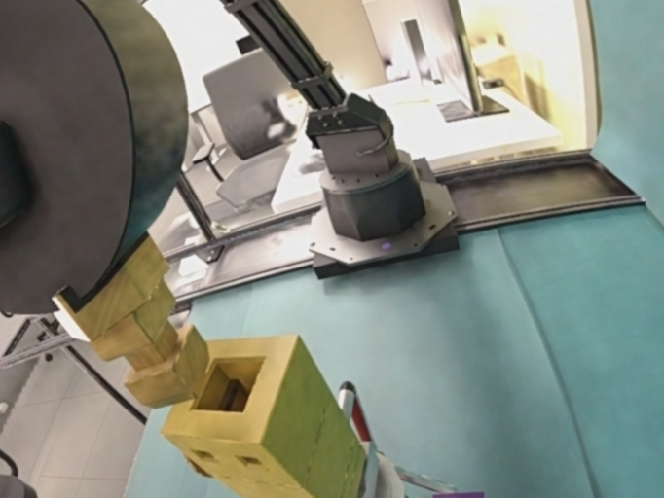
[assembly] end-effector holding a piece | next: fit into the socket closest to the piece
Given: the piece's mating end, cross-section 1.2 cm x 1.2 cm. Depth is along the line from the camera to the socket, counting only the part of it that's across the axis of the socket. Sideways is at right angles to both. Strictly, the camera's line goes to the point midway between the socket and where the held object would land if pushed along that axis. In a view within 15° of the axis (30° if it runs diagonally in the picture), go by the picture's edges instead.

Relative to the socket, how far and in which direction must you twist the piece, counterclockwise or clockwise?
Twist it 15° clockwise.
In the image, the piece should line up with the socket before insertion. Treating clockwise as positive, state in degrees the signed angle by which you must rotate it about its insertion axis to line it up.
+15°
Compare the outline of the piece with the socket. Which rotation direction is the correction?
Clockwise
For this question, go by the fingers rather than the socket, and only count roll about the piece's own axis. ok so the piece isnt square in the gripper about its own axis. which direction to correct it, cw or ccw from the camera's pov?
cw
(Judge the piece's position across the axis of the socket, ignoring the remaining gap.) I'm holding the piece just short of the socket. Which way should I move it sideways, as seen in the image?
Right.
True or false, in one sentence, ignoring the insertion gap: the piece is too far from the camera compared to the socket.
False, it is not too far from the camera.
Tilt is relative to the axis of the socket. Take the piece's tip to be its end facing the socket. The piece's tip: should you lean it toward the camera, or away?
away
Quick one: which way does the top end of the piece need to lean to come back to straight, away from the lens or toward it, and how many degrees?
Toward the lens, 7°
